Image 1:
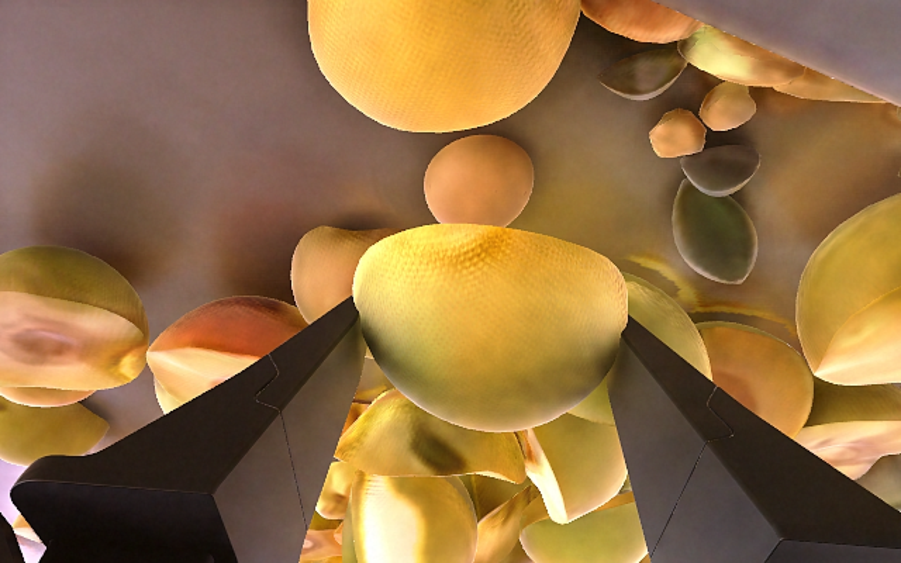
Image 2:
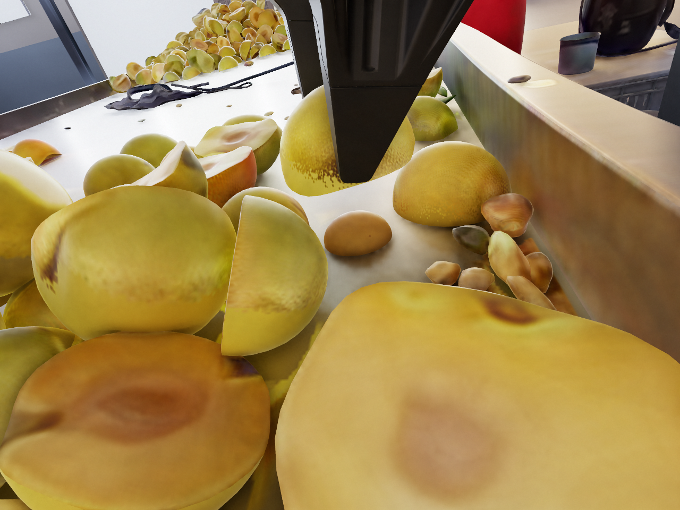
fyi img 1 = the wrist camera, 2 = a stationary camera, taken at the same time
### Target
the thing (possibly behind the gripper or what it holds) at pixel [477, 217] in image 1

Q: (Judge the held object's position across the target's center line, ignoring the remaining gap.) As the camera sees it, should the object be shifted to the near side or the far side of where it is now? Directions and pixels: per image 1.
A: the far side
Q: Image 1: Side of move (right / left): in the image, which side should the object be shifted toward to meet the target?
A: Left
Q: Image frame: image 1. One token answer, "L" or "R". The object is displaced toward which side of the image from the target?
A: R
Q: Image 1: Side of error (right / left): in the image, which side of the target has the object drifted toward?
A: Right
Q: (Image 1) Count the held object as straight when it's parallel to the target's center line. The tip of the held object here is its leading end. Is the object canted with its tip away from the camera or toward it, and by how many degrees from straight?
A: Tip toward the camera, 4°
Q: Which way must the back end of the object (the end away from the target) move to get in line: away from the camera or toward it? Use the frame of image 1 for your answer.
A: Toward it
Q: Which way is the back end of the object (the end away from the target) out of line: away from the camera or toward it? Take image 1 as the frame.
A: Away from the camera
